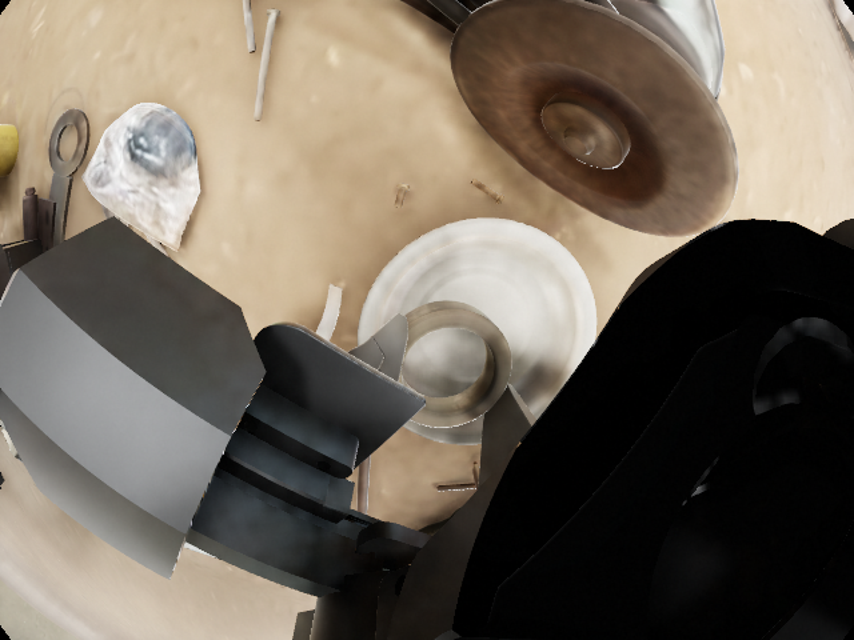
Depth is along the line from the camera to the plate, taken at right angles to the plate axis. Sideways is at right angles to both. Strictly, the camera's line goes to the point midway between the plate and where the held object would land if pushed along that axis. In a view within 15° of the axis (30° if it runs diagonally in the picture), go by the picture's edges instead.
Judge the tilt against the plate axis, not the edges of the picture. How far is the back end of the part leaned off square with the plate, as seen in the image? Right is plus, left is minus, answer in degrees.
4°

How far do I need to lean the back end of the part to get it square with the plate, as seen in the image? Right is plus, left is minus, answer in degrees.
-4°

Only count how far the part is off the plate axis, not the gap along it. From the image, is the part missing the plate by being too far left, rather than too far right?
Yes

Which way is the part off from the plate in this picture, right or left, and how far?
Left, 18 mm
